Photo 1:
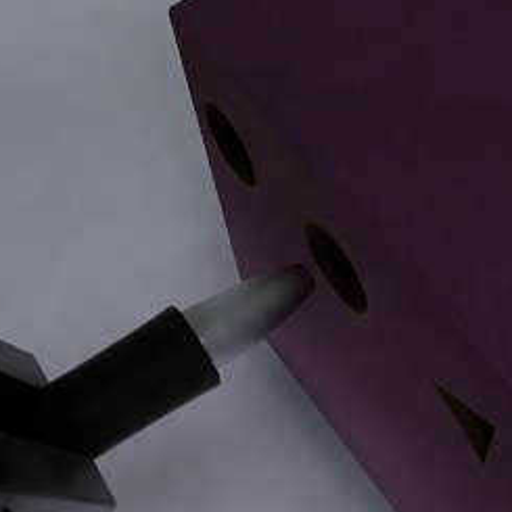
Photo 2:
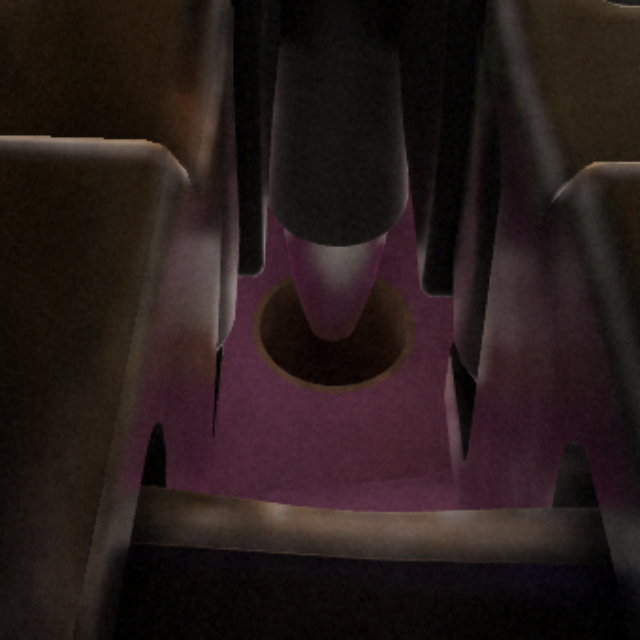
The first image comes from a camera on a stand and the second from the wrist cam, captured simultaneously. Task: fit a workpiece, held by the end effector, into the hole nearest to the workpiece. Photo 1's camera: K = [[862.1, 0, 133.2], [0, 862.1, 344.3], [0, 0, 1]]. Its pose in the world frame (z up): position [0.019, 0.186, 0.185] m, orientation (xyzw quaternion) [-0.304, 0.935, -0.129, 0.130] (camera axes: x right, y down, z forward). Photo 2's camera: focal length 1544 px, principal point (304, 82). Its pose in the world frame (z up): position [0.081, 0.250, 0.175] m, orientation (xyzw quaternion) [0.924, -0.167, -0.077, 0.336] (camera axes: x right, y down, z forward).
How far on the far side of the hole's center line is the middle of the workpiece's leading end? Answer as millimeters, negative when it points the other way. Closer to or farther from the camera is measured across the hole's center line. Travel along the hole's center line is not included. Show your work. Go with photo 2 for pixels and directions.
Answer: Photo 2: leading end at (332, 327), hole at (333, 327)
Photo 1: leading end at (309, 274), hole at (335, 267)
Let g be the gap along the axis, d the offset away from photo 2's camera, and s the offset to the right in photo 2
s ≈ -0.1 mm
In photo 2 it looks -0.1 mm out along the axis: 0.65 g + 0.76 d = -0.1
In photo 1 it looks 3.2 mm out along the axis: 0.96 g + 0.25 d + 0.08 s = 3.2
Solving: g = 4.3 mm, d = -3.8 mm
Answer: -3.8
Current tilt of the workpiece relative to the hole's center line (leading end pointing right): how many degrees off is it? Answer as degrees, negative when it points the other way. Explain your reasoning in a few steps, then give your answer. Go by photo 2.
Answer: Leading end at (332, 327)
30 mm back along its center line: (341, 79)
If it were straight, that would be at (341, 77)
The difference has a component of 0.3 px left
At about 12.64 px/mm, that's 0.3 / 12.64 = 0.0 mm
Its rear end leans asin(0.0 / 30) = 0° that way
Answer: 0
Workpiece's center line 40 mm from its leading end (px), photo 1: (41, 440)
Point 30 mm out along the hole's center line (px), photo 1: (141, 387)
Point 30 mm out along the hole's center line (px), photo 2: (343, 88)
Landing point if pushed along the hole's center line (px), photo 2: (330, 358)
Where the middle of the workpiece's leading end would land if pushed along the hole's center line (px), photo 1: (337, 257)
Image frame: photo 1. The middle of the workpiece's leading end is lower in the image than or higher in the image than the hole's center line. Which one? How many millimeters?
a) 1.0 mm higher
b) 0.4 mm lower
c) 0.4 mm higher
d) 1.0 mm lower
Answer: a
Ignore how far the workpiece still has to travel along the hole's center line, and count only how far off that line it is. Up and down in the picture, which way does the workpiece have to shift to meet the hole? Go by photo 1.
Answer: Down
